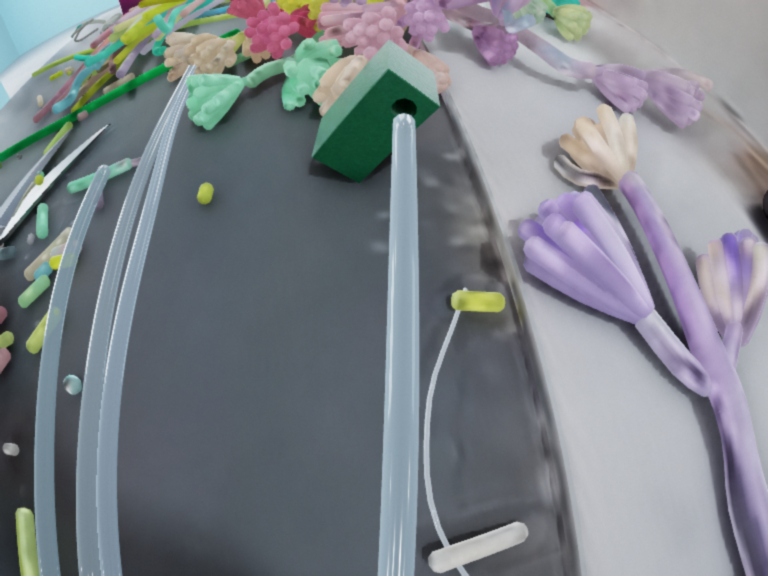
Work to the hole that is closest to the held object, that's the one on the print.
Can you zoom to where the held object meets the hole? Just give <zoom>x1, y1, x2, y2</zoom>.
<zoom>330, 70, 460, 200</zoom>
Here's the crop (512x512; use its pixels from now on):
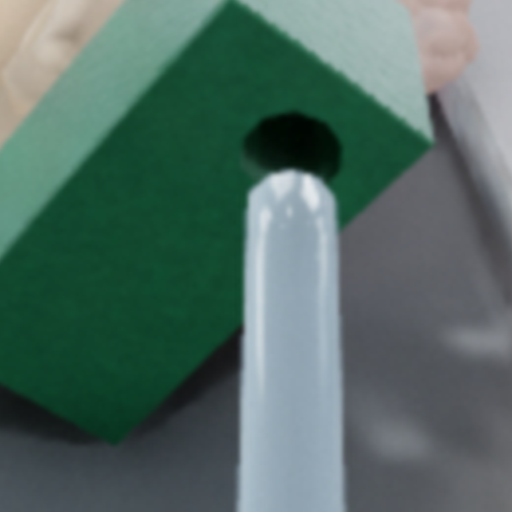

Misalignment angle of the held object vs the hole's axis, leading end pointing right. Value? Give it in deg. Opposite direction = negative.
+1

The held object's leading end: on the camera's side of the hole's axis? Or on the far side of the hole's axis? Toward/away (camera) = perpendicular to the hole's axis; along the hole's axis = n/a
Far side

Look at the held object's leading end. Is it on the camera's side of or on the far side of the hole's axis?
Far side

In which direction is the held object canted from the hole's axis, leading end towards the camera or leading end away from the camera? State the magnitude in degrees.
Towards, 6°

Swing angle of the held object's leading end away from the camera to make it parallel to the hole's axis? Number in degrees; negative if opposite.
+6
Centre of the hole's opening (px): (291, 155)
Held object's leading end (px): (291, 188)
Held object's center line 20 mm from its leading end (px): (291, 365)
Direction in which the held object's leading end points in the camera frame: [0.03, -0.89, 0.45]
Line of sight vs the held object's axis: 38°
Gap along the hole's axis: 3.8 mm
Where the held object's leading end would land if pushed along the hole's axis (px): (290, 164)
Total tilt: 6°
